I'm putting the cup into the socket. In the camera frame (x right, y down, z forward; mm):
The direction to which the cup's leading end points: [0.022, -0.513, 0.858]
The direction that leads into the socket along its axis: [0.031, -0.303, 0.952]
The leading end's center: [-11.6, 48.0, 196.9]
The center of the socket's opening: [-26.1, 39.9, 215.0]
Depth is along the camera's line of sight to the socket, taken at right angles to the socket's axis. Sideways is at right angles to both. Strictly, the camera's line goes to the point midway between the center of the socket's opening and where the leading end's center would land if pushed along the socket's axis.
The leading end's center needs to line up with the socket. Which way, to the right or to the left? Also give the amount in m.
0.0153 m left

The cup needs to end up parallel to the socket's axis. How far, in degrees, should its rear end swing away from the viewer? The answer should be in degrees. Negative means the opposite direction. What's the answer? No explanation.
-13

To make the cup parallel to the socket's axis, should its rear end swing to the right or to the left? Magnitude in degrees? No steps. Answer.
3° left
